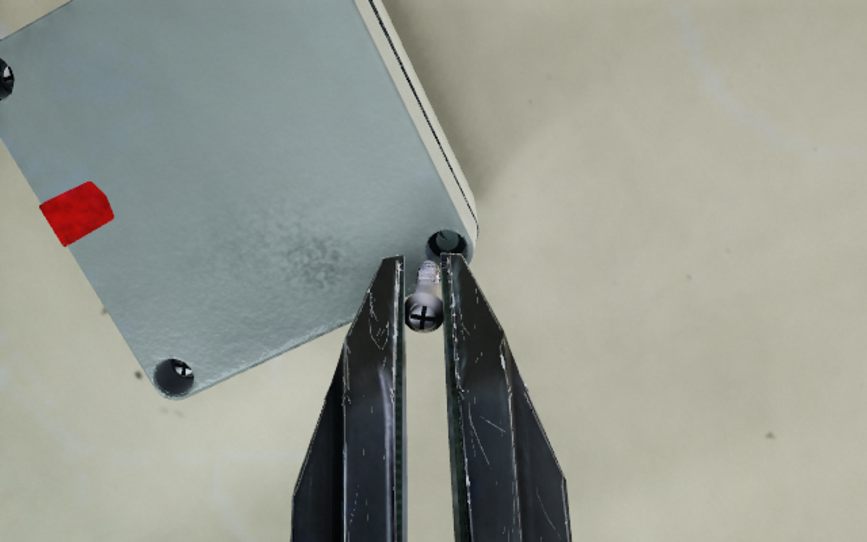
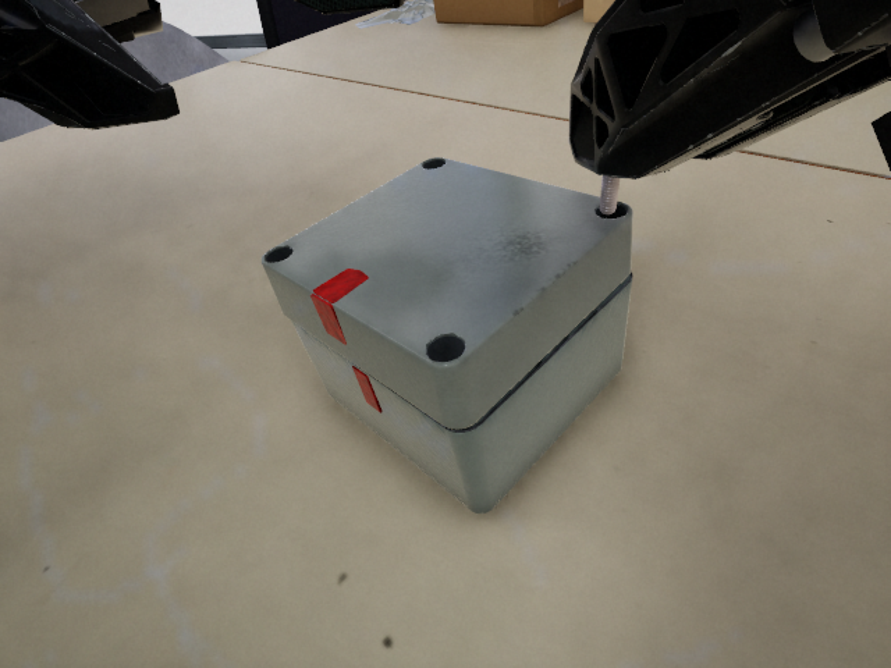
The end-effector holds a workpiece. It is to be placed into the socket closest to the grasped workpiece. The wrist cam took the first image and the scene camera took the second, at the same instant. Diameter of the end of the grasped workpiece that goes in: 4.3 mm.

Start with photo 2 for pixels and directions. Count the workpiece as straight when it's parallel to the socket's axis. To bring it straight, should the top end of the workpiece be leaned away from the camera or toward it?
Lean it 4 degrees away from the camera.

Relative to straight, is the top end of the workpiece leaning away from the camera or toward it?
It leans 4 degrees toward the camera.
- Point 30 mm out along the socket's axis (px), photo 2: (617, 90)
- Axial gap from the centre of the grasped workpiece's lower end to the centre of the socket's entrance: 2 mm
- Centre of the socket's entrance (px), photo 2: (611, 210)
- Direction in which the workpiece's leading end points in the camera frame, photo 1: [0.04, -0.34, 0.94]
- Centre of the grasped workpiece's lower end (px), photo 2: (607, 211)

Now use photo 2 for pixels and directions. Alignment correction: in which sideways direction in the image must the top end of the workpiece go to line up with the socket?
Left

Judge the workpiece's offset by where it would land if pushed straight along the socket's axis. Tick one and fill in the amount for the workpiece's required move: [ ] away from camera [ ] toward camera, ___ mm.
Away from camera, 4 mm
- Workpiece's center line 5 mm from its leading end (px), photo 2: (609, 193)
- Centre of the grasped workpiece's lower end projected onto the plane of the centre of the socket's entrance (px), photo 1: (429, 266)
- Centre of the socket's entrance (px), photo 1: (446, 250)
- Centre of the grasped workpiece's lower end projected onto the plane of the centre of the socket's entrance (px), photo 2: (607, 218)
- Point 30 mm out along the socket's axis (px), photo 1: (440, 295)
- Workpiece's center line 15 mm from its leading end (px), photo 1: (425, 297)
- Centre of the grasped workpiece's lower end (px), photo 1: (429, 269)
